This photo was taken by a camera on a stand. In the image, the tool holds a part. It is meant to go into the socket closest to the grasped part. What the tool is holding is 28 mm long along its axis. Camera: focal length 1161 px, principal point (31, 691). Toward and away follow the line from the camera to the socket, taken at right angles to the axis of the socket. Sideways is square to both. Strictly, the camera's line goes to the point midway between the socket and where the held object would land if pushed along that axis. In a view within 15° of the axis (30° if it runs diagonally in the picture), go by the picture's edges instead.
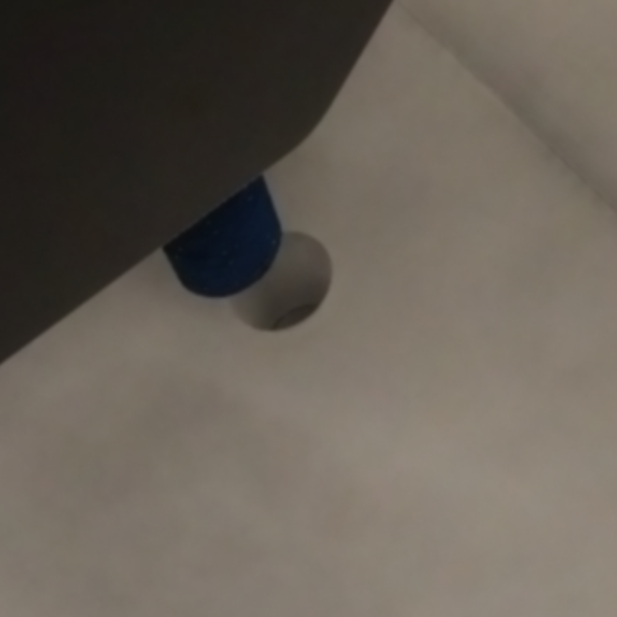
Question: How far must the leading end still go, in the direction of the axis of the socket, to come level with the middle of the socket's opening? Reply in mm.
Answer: 16.2 mm
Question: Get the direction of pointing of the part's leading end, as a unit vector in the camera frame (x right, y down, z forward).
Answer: [0.39, 0.19, 0.90]
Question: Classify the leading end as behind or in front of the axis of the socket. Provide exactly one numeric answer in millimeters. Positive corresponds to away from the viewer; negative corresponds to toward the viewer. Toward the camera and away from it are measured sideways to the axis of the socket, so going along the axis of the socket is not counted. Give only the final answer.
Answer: -5.1
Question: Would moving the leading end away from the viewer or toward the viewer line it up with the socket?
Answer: Away
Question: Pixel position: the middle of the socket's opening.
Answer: (278, 280)
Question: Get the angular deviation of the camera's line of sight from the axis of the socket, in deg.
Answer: 31
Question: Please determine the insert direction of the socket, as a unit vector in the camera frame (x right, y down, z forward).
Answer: [0.41, 0.16, 0.90]
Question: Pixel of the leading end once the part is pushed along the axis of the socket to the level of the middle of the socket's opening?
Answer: (275, 341)
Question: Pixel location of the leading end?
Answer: (226, 247)
